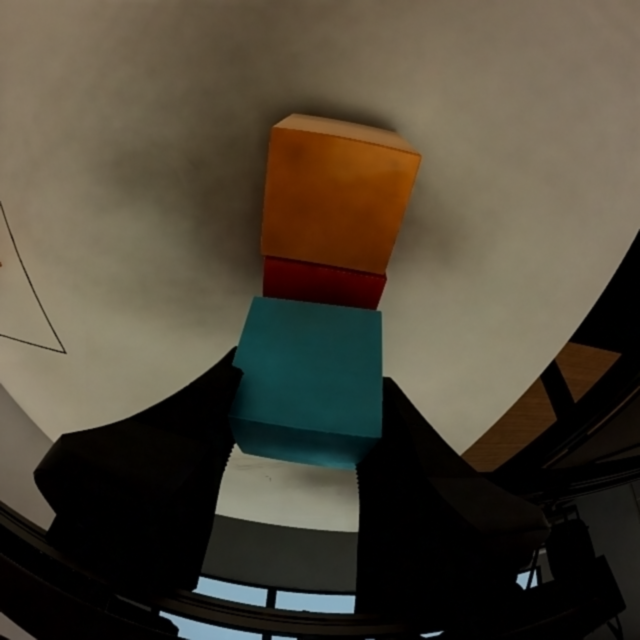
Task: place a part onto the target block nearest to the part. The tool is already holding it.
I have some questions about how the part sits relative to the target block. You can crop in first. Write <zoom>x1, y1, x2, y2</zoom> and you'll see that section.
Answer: <zoom>200, 210, 500, 510</zoom>
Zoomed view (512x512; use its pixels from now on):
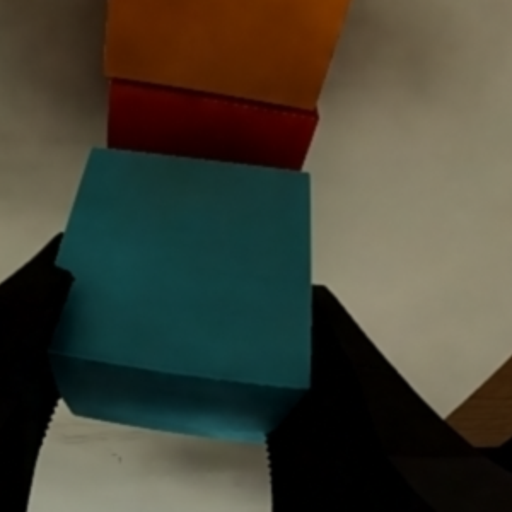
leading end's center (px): [194, 221]
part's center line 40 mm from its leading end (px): [167, 410]
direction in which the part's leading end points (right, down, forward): [0.11, -0.78, 0.62]
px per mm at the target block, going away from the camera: 3.6
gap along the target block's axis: 6 mm
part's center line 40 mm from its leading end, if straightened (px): [174, 397]
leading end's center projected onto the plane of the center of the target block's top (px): [196, 202]

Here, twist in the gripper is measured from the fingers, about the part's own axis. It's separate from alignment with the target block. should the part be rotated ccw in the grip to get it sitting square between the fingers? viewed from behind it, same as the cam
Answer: no

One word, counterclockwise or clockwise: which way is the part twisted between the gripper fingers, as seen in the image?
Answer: counterclockwise

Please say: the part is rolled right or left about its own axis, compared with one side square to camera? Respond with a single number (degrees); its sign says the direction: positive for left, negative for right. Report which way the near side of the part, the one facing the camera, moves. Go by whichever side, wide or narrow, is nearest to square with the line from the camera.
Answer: 2

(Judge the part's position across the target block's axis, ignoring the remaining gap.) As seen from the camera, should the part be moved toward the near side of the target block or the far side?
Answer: near

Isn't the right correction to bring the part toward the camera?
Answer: Yes

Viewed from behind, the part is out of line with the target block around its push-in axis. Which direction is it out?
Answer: Counterclockwise

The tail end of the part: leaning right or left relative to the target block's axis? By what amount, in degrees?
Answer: left, 2°

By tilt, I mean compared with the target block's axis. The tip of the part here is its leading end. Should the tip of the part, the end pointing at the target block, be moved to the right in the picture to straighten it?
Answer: No

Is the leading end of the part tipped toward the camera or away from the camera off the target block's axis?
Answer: toward

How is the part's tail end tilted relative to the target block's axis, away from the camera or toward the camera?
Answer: away
